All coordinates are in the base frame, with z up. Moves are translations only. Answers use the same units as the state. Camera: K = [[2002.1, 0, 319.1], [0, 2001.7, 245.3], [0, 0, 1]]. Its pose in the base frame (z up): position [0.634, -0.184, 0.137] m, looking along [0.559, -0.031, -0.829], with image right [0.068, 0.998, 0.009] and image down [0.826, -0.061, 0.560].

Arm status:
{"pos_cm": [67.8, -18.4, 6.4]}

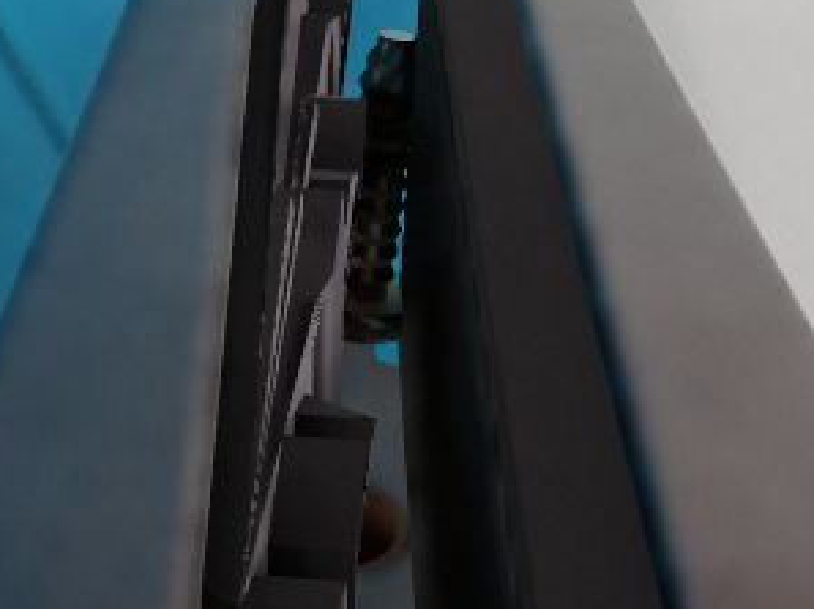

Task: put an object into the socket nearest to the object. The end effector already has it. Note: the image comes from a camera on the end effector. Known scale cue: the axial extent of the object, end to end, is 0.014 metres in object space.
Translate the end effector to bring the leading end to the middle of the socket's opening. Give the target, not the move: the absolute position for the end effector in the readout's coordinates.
[68.7, -18.6, 6.7]
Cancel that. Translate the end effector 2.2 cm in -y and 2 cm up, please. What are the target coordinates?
[67.8, -20.6, 8.4]
